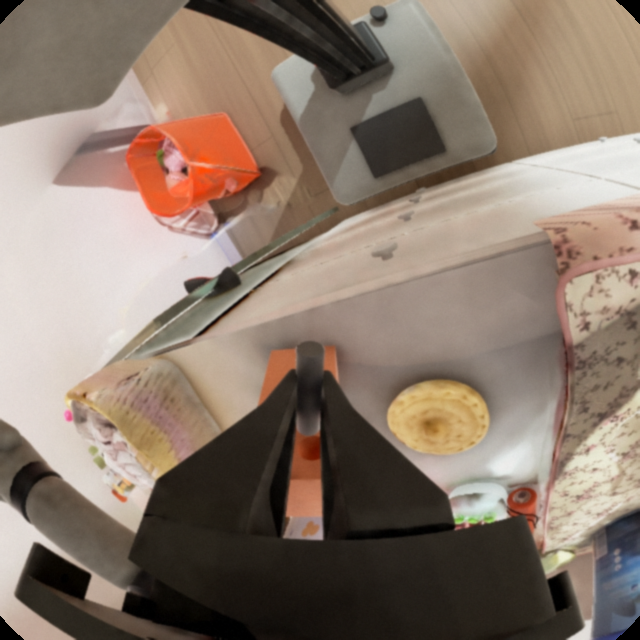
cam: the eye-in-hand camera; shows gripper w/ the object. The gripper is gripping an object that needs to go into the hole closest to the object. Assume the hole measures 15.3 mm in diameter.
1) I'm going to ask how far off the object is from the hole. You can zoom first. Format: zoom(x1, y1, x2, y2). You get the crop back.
zoom(230, 340, 400, 510)
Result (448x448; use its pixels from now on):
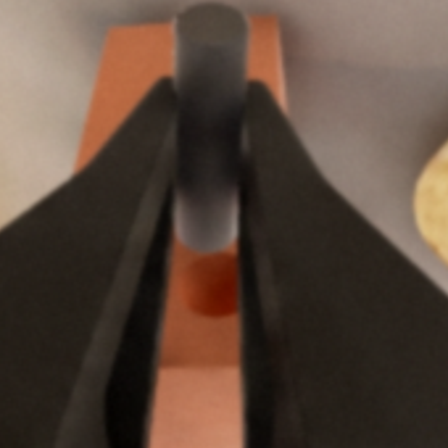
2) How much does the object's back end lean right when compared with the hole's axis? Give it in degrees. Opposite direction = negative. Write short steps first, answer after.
Leading end at [206, 234]
30 mm back along its center line: [209, 103]
If it were straight, that would be at [176, 102]
The difference has a component of 31.5 px right
At about 7.03 px/mm, that's 31.5 / 7.03 = 4.5 mm
Its back end leans asin(4.5 / 30) = 9° that way, so its leading end points left
Answer: +9
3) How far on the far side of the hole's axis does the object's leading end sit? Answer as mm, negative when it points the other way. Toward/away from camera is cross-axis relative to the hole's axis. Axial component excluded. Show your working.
Leading end at [206, 234], hole at [218, 284]
Gap along the axis ≈ 20.3 mm
Pushed straight in, it lands at [222, 301]
Its miss has a component of 17.5 px toward the camera
Scale that way ≈ 4.23 px/mm
Offset = 17.5 / 4.23 = 4.1 mm
Answer: -4.1
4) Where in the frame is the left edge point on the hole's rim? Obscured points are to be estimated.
[178, 293]
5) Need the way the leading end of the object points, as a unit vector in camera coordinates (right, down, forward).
[-0.04, 0.86, 0.52]
